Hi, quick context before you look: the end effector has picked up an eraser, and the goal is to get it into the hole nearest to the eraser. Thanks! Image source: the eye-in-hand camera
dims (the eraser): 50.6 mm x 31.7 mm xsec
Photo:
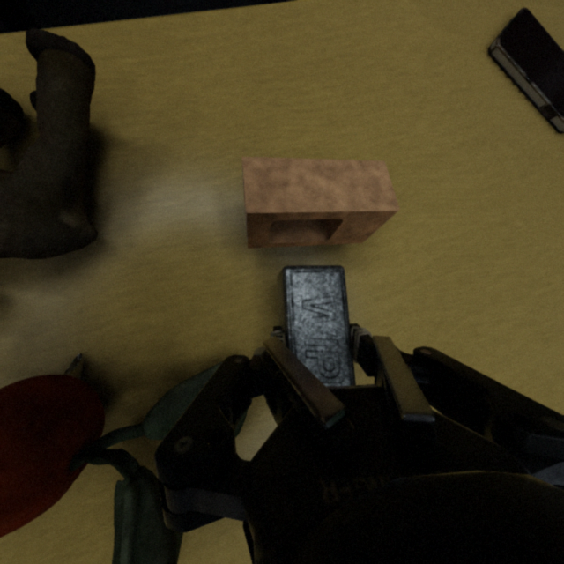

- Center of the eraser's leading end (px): (308, 268)
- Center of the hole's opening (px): (303, 232)
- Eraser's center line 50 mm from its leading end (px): (313, 330)
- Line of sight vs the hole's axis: 62°
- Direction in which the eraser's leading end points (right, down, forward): [-0.05, -0.99, 0.15]
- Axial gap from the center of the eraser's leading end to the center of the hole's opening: 22.9 mm
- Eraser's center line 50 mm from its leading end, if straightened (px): (318, 329)
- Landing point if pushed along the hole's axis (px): (304, 243)
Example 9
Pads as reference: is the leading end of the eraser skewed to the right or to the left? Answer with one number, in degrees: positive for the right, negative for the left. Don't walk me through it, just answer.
-1
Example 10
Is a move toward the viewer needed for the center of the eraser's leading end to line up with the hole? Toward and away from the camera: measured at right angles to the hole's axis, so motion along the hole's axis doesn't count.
Yes
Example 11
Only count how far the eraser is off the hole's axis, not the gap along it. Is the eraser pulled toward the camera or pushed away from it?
pushed
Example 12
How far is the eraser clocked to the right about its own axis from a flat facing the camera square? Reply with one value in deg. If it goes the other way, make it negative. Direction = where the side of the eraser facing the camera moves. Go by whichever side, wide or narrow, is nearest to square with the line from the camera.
19
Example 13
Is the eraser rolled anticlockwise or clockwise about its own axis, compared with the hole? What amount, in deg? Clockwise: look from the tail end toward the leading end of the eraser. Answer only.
Clockwise, 2°
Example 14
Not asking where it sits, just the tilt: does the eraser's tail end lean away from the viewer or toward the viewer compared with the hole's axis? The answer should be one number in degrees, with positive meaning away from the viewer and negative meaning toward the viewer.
6
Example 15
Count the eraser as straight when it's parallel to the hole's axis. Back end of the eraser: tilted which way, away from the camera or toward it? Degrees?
Away from the camera, 6°
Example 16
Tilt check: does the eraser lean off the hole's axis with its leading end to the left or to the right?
Right
